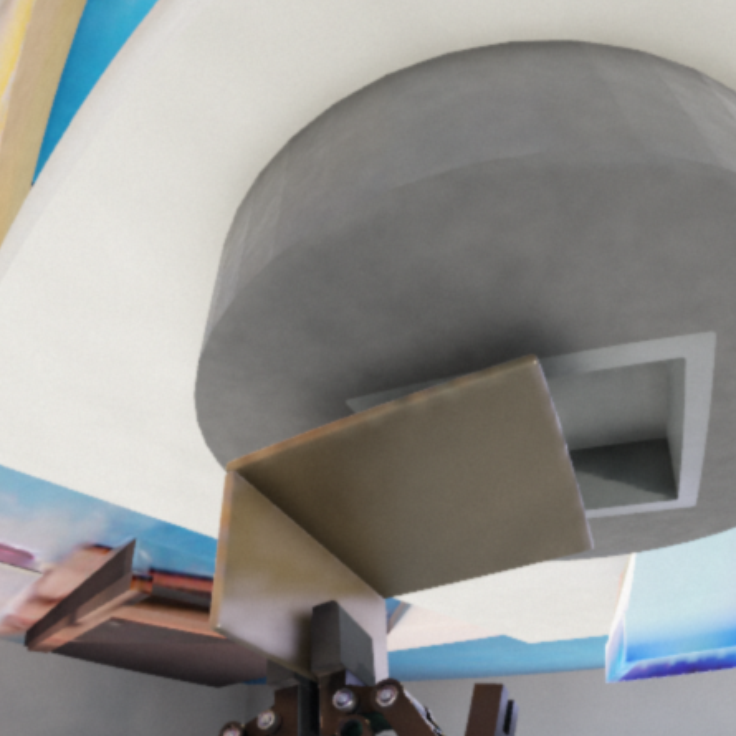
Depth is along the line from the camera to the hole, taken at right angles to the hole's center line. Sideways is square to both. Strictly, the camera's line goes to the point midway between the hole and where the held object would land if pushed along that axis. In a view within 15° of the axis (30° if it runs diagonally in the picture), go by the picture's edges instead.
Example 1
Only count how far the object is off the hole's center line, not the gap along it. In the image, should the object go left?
No
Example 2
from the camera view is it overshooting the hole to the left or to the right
to the left
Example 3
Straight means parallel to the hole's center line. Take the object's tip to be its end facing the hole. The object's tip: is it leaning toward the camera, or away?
away
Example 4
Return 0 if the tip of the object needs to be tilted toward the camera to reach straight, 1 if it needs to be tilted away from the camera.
0
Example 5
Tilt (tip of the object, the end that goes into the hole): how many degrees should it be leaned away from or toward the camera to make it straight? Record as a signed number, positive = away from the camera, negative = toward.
-10°
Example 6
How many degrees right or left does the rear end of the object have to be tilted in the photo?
7° left.
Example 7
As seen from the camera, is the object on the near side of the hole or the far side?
near
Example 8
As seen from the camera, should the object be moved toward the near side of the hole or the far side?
far
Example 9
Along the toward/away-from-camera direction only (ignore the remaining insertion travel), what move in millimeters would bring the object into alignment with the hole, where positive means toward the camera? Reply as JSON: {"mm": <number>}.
{"mm": -21}
